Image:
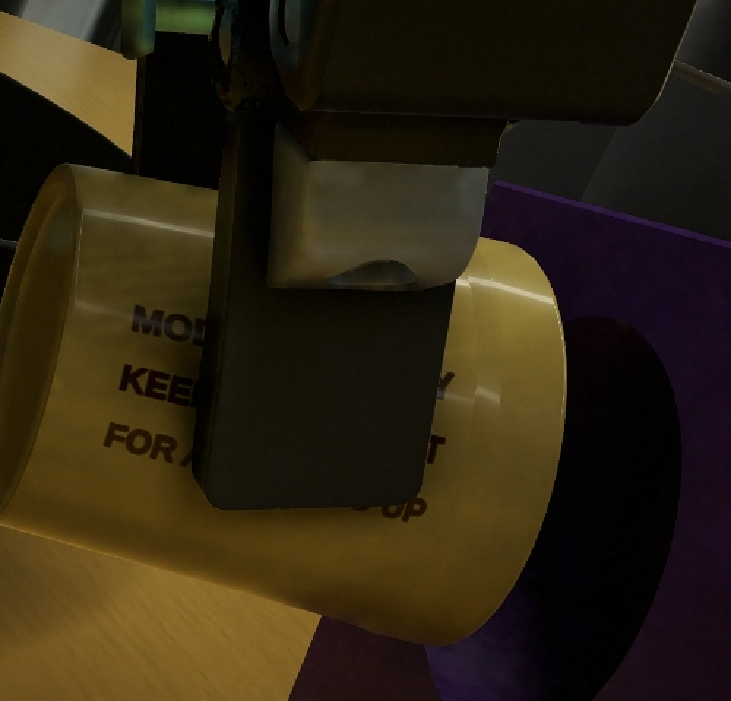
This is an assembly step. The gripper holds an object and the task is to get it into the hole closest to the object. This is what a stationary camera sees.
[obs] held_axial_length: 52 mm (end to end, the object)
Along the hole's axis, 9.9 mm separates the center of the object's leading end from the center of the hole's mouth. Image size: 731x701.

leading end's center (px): (461, 441)
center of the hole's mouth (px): (538, 523)
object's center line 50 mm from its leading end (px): (39, 356)
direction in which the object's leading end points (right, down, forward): [0.91, 0.20, 0.37]
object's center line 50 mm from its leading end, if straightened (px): (58, 306)
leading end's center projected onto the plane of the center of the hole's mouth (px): (530, 464)
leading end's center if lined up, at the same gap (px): (467, 501)
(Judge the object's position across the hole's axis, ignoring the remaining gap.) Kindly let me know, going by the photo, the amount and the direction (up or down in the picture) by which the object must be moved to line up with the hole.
Down, 6.2 mm
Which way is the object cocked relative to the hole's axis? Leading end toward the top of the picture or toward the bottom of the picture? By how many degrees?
up, 6.3°
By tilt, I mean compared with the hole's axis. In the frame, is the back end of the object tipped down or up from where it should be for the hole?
down
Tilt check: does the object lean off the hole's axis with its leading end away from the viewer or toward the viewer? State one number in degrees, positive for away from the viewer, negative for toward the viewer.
-2.8
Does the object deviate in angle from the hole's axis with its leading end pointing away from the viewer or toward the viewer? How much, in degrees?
toward, 2.8°
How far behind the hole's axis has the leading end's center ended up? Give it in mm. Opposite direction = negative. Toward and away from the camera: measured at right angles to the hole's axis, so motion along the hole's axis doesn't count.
5.3
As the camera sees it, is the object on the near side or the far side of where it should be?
the far side
